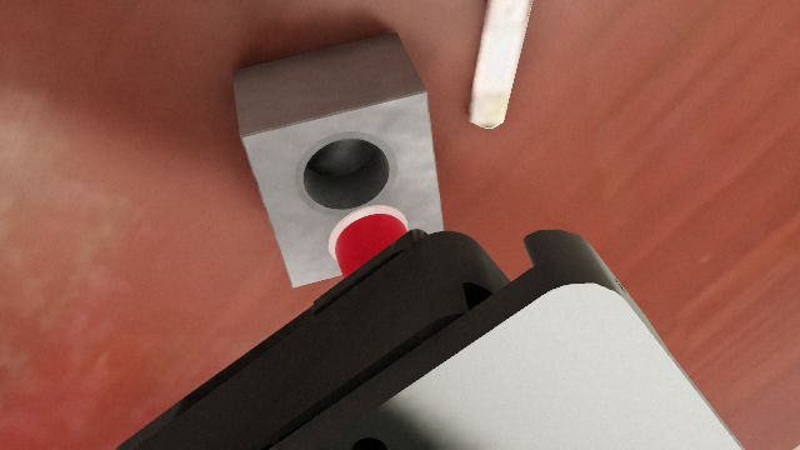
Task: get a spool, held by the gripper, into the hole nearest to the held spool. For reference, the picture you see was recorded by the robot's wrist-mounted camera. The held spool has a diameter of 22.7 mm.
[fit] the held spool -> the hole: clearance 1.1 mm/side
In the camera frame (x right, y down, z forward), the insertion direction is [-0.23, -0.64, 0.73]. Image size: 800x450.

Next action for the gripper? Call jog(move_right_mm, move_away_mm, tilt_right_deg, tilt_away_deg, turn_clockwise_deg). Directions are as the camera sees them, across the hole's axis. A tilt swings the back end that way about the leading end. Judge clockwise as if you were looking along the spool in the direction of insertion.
jog(-0.7, -7.5, -5, -7, 0)

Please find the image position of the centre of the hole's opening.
(346, 175)

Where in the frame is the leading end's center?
(367, 234)

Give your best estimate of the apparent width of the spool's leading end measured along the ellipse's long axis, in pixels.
83 px

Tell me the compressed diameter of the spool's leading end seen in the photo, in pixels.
53 px

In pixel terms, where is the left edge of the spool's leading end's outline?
(328, 249)

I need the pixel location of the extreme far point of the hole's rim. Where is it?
(356, 207)

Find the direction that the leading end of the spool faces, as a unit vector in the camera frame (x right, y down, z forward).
[-0.34, -0.70, 0.63]

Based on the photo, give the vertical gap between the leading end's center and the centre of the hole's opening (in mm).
18.3 mm

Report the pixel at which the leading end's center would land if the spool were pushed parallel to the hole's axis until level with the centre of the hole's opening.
(355, 194)

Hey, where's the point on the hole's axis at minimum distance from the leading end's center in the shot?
(359, 215)

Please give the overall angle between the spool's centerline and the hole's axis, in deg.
9°
